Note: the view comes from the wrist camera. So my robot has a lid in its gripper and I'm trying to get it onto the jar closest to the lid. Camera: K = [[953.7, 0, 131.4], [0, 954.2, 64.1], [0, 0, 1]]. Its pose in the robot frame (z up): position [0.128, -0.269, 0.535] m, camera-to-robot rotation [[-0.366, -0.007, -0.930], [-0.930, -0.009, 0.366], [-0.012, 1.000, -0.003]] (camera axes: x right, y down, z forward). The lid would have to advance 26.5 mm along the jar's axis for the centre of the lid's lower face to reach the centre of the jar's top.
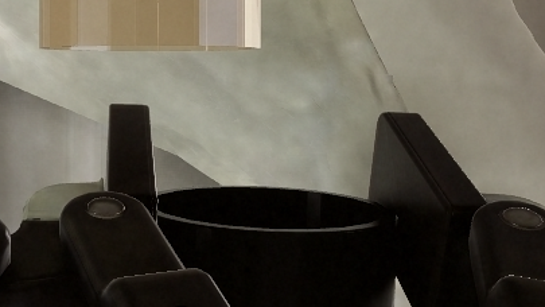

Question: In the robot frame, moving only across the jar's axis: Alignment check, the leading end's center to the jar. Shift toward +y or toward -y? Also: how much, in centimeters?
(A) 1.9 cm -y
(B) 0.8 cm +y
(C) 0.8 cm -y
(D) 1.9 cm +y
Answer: D

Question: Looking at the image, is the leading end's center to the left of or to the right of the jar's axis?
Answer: Right

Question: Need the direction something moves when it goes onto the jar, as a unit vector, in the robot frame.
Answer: [0.00, 0.00, -1.00]

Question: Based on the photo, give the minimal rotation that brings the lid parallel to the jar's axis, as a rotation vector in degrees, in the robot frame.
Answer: [1, 2, 0]

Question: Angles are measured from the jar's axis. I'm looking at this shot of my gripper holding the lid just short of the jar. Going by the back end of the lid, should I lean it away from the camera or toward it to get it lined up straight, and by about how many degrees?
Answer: Toward the camera, 1.9°

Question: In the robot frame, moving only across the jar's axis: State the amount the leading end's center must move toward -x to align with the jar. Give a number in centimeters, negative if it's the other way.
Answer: -0.7

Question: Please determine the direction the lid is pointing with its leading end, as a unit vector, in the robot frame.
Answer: [0.03, -0.02, -1.00]

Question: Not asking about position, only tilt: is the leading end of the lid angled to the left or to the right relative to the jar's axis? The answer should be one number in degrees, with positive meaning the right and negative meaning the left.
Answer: +0.8

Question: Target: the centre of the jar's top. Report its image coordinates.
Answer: [147, 49]

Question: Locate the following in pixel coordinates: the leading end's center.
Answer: [264, 205]

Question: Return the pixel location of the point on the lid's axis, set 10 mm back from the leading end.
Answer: [263, 263]

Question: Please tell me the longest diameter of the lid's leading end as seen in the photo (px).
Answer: 261

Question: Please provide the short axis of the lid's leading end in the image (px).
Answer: 45

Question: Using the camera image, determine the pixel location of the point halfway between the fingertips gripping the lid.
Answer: [255, 151]

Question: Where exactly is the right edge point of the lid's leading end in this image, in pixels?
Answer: [395, 210]

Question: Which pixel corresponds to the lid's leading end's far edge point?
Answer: [258, 185]

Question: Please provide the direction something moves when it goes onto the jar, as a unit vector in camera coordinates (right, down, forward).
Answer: [0.01, -1.00, 0.00]

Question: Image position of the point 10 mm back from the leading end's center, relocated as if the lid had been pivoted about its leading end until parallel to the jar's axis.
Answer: [264, 263]

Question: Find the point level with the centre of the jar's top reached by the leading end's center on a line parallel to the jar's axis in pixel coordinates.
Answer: [266, 51]
